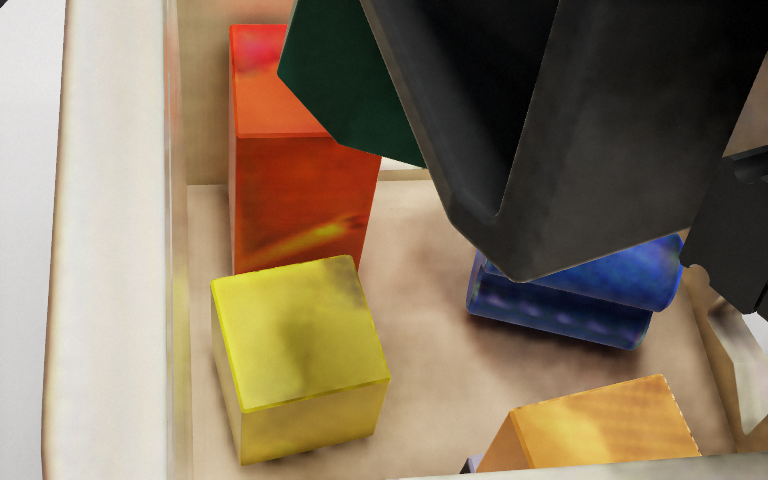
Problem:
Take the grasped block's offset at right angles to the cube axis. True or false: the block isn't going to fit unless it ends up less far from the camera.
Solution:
True

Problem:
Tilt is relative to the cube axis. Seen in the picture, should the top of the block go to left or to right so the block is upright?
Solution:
left

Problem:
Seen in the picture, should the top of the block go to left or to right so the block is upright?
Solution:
left

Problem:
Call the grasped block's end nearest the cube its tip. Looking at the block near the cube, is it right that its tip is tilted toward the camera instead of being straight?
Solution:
Yes

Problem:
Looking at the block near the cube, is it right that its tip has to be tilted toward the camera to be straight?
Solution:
No

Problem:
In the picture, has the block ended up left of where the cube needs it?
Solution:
No

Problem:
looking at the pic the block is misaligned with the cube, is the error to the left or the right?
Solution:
to the right
